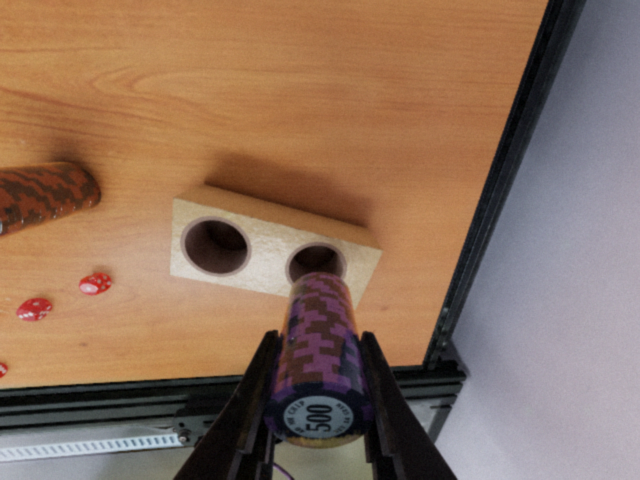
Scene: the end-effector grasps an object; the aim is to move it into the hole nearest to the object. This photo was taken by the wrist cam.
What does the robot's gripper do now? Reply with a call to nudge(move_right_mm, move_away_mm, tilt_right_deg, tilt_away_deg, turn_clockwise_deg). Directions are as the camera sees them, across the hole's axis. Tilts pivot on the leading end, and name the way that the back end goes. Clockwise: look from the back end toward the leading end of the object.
nudge(0.2, 1.9, 5, 2, 0)
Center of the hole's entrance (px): (316, 270)
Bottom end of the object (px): (319, 298)
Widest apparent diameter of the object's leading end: 61 px
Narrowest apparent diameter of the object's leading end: 50 px
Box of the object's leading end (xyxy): [289, 271, 350, 322]
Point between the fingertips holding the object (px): (319, 336)
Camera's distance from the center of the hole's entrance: 17.9 cm
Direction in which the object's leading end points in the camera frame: [0.01, -0.39, 0.92]
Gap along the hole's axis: 36.9 mm
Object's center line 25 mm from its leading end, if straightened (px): (323, 328)
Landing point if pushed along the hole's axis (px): (315, 268)
